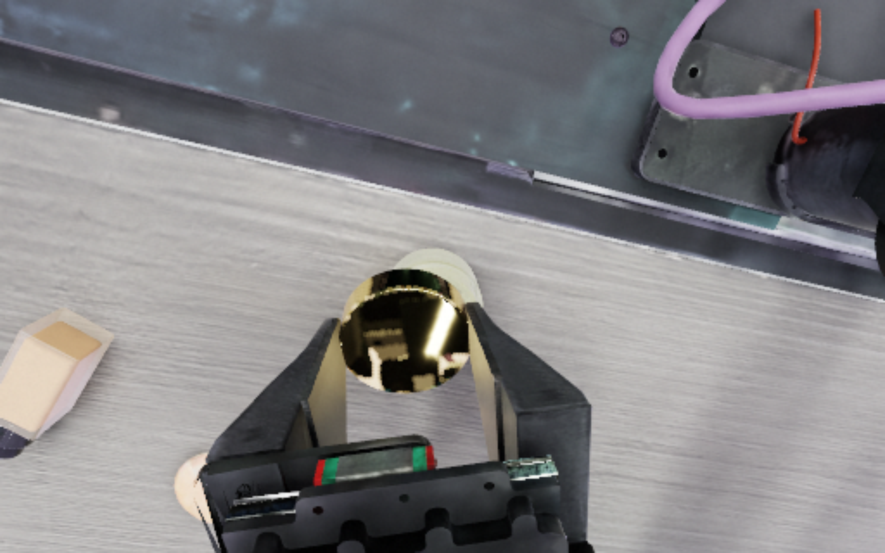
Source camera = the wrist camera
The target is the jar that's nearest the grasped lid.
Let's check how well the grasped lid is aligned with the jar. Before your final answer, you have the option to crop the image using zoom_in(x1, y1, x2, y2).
zoom_in(260, 200, 500, 440)
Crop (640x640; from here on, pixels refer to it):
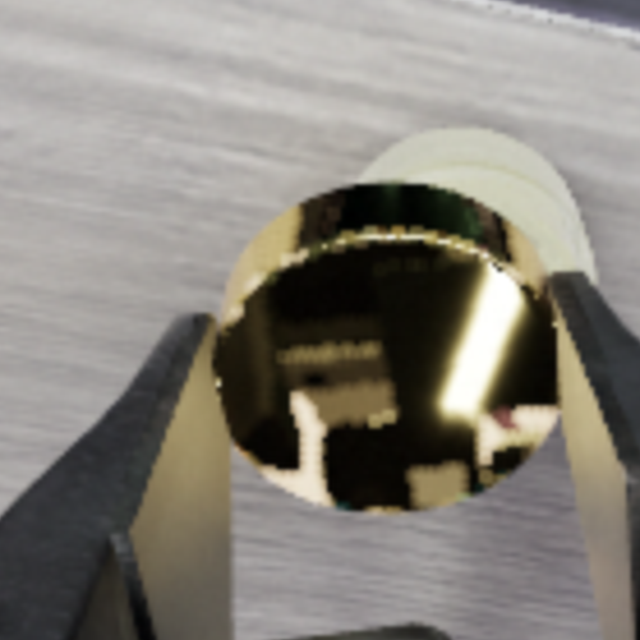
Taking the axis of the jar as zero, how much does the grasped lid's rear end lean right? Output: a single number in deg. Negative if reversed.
2
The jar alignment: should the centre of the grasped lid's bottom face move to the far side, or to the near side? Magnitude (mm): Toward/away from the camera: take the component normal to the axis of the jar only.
far side, 11.5 mm
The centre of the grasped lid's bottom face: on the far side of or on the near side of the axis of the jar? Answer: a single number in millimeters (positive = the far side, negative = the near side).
-11.5
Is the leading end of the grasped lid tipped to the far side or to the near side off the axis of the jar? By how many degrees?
near side, 11°
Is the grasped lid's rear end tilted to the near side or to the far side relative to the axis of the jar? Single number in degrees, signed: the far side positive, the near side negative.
11
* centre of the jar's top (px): [465, 319]
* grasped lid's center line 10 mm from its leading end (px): [391, 363]
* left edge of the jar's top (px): [338, 321]
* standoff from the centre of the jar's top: 27.5 mm
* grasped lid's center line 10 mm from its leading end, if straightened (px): [389, 352]
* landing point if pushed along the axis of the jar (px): [395, 264]
